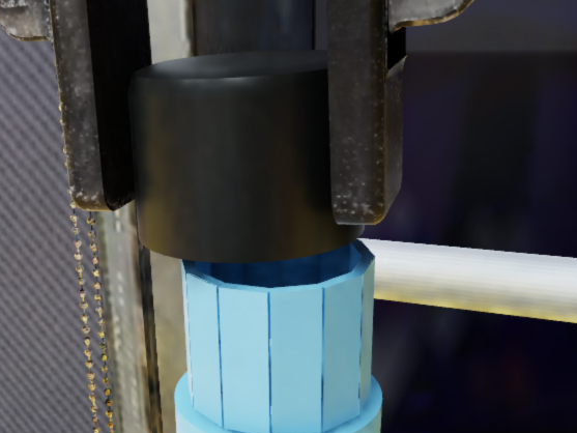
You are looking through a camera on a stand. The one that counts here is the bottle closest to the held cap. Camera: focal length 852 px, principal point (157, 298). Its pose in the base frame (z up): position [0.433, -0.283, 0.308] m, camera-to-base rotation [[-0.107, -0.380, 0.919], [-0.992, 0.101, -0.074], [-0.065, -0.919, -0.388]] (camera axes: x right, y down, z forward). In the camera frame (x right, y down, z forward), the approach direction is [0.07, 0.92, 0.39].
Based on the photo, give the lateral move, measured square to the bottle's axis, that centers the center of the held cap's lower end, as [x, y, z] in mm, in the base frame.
[-3.6, -3.6, 0.0]

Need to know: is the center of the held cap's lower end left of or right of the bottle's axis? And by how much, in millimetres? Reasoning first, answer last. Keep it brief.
Bottom at (249, 230), bottle at (275, 255)
Gap along the axis ≈ 3.6 mm
Pushed straight on, it lands at (250, 250)
Its miss has a component of 25.4 px left
Scale that way ≈ 5.98 px/mm
Offset = 25.4 / 5.98 = 4.2 mm
Answer: left, 4.2 mm

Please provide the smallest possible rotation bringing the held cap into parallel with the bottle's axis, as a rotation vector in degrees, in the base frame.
[0, -3, 0]

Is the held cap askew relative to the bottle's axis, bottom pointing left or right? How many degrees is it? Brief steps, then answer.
Bottom at (249, 230)
20 mm back along its center line: (245, 109)
If it were straight, that would be at (247, 110)
The difference has a component of 1.9 px left
At about 6.28 px/mm, that's 1.9 / 6.28 = 0.3 mm
Its top leans asin(0.3 / 20) = 1° that way, so its bottom points right
Answer: right, 1 deg

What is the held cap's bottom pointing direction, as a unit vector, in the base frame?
[-0.06, 0.00, -1.00]

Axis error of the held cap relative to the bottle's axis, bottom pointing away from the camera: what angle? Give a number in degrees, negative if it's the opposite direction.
-3
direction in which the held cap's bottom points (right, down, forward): [0.07, 0.94, 0.33]
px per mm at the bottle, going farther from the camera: 2.1
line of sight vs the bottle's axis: 70 deg
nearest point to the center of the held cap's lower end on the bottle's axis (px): (275, 234)
